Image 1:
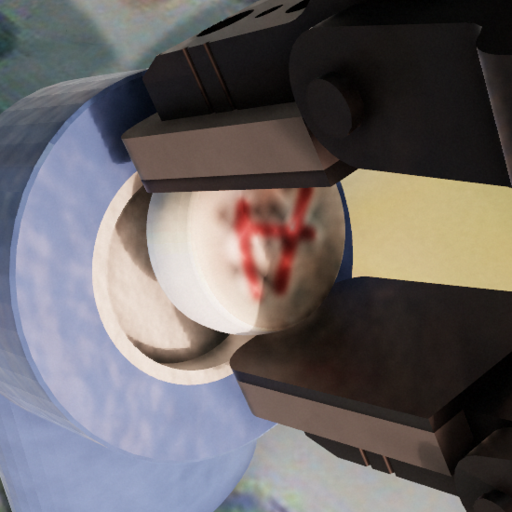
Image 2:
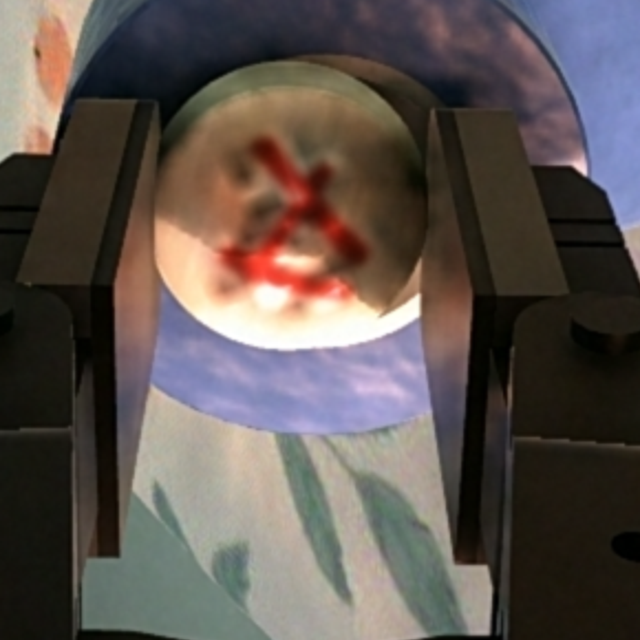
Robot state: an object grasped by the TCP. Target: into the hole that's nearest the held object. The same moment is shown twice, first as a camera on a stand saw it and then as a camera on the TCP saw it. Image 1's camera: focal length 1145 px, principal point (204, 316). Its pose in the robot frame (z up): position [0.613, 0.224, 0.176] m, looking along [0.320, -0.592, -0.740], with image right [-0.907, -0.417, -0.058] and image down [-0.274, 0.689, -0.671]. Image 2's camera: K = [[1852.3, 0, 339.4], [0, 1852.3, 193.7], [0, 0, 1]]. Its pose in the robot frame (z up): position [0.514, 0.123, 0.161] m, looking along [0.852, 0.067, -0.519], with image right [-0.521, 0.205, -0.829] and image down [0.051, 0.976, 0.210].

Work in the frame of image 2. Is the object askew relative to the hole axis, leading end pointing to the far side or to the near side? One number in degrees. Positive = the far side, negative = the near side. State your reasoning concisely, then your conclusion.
Leading end at (286, 187)
10 mm back along its center line: (287, 223)
If it were straight, that would be at (288, 236)
The difference has a component of 12.1 px to the near side
At about 10.6 px/mm, that's 12.1 / 10.6 = 1.1 mm
Its tail end leans asin(1.1 / 10) = 6° that way, so its leading end points to the far side
So: +6
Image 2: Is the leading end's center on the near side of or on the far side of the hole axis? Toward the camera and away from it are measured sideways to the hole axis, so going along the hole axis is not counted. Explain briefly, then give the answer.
Image 2: leading end at (286, 187), hole at (321, 206)
Image 1: leading end at (222, 232), hole at (199, 267)
Let g be the gap along the axis, d the offset away from image 2's camera, and s the offset to the right in image 2
s ≈ -3.1 mm
In image 2 it looks -2.0 mm out along the axis: 0.43 g + 0.9 d + 0.02 s = -2.0
In image 1 it looks 2.2 mm out along the axis: 0.53 g - 0.64 d + 0.56 s = 2.2
Solving: g = 3.1 mm, d = -3.6 mm
So: near side
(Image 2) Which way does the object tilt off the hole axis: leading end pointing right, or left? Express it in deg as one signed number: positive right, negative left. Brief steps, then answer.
Leading end at (286, 187)
10 mm back along its center line: (287, 223)
If it were straight, that would be at (288, 236)
The difference has a component of 0.8 px left
At about 11.79 px/mm, that's 0.8 / 11.79 = 0.1 mm
Its tail end leans asin(0.1 / 10) = 1° that way, so its leading end points right
So: +1
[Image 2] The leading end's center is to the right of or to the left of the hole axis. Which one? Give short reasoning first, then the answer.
Leading end at (286, 187), hole at (321, 206)
Gap along the axis ≈ 3.2 mm
Pushed straight in, it lands at (285, 172)
Its miss has a component of 33.4 px left
Scale that way ≈ 10.89 px/mm
Offset = 33.4 / 10.89 = 3.1 mm
So: left
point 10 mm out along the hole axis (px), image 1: (243, 273)
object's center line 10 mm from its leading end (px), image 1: (275, 230)
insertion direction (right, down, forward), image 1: [-0.52, -0.11, 0.84]
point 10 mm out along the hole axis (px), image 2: (325, 254)
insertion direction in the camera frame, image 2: [-0.05, -0.42, 0.91]
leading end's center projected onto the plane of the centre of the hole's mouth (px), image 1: (209, 231)
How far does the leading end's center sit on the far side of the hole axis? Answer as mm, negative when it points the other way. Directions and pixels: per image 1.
+0.8
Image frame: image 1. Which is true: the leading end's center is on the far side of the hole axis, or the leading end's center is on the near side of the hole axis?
far side
